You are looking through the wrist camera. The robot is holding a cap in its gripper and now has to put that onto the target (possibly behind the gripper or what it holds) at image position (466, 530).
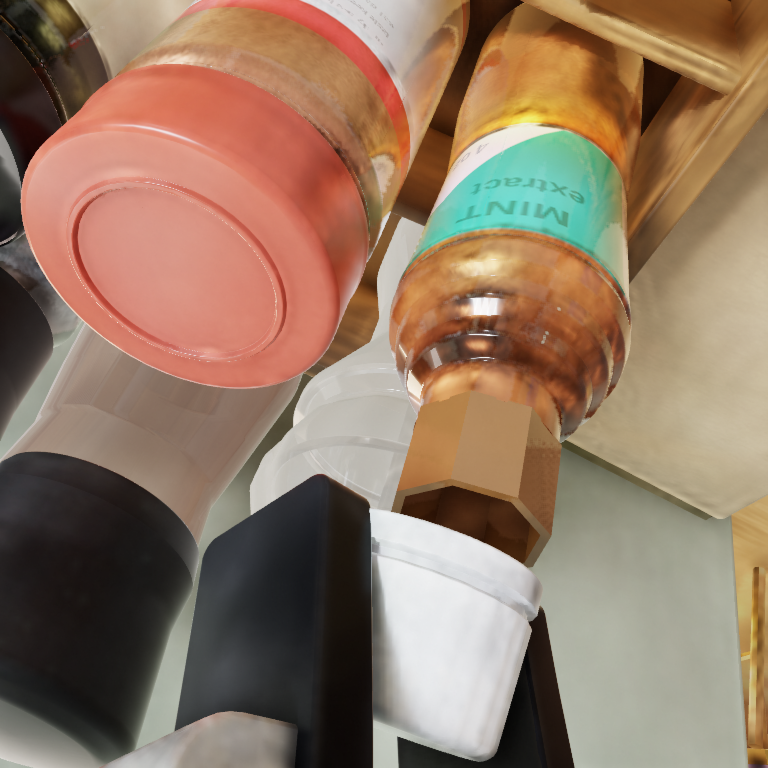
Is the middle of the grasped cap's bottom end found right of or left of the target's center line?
Left
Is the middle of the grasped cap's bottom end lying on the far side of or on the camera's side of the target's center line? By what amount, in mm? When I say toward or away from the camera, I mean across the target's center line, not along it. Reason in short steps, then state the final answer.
Leading end at [424, 554], target at [466, 530]
Gap along the axis ≈ 12.5 mm
Pushed straight on, it lands at [443, 474]
Its miss has a component of 48.7 px towards the camera
Scale that way ≈ 4.01 px/mm
Offset = 48.7 / 4.01 = 12.1 mm
Answer: 12.1 mm to the camera's side
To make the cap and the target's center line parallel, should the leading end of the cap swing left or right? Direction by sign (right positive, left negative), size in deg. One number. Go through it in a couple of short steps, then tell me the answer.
Leading end at [424, 554]
10 mm back along its center line: [400, 634]
If it were straight, that would be at [406, 629]
The difference has a component of 5.8 px left
At about 8.6 px/mm, that's 5.8 / 8.6 = 0.7 mm
Its tail end leans asin(0.7 / 10) = 4° that way, so its leading end points right
Answer: -4
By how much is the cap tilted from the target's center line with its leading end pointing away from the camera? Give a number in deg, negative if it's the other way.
-16
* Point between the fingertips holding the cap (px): [384, 572]
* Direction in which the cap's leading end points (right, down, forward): [0.31, -0.85, 0.42]
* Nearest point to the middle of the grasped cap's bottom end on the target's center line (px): [450, 607]
